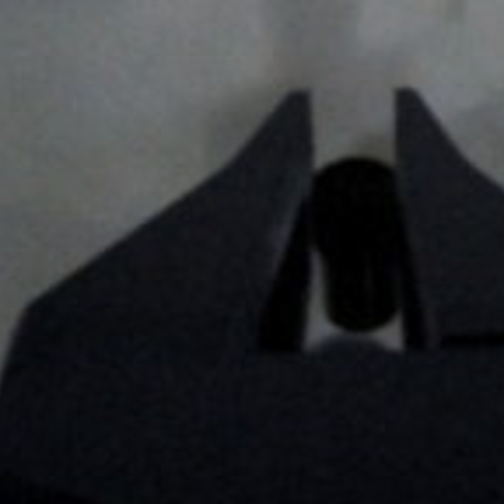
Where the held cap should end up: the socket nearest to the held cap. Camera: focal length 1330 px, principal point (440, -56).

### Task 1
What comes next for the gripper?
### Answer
Swing the held cap's tail end 8° right and 14° away from the camera, pivoting on its leading end. Shift the held cap 1.7 mm away from the camera. Then guide it straight in.
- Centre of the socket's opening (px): (352, 356)
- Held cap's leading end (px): (361, 307)
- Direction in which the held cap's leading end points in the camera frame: [0.01, 0.88, 0.48]
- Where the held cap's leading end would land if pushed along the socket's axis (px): (353, 363)
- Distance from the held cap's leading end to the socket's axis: 1.8 mm
